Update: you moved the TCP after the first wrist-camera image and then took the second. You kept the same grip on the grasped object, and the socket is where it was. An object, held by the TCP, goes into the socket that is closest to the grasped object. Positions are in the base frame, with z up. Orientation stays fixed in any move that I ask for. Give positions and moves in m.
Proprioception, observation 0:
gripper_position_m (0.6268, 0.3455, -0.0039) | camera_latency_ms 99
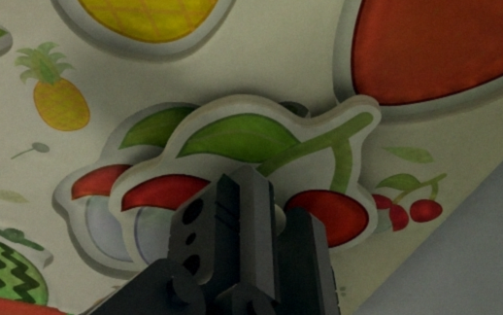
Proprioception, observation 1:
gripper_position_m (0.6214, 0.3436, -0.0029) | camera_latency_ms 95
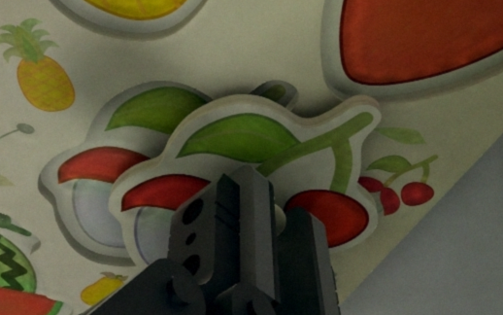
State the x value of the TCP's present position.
0.6214
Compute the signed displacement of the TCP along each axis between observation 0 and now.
(-0.0054, -0.0019, 0.0010)
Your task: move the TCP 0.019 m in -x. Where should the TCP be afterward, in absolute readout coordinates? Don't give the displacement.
(0.6024, 0.3436, -0.0029)
